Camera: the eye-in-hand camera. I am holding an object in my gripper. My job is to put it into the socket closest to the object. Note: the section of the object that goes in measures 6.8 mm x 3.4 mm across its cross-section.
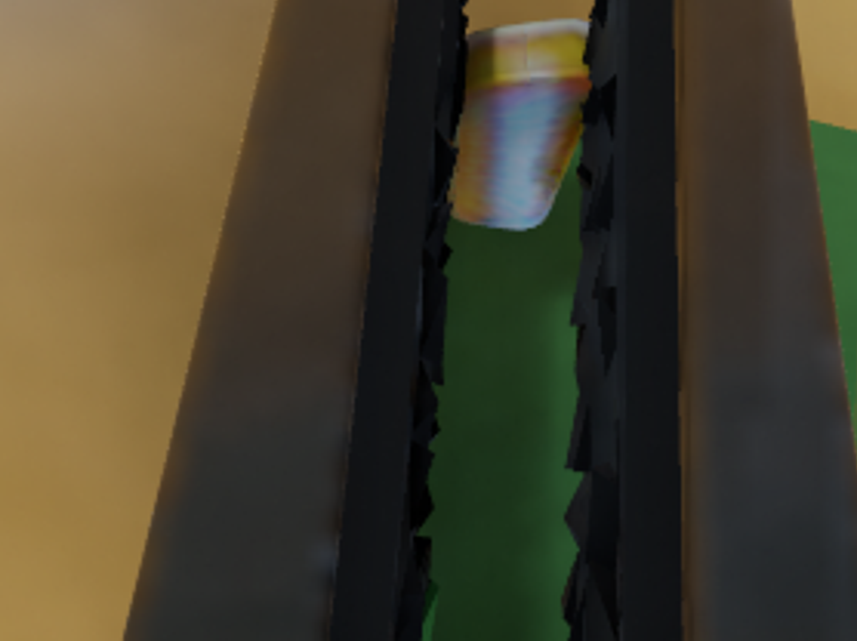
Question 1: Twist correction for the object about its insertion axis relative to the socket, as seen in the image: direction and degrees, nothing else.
clockwise 11°
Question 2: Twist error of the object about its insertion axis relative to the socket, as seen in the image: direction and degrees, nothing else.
counterclockwise 11°
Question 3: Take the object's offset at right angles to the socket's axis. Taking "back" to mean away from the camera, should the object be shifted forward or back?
forward
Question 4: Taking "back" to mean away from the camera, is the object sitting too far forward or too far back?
too far back
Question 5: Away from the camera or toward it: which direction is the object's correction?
Toward the camera.
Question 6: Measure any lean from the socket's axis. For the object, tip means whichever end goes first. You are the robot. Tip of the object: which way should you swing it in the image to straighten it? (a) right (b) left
b
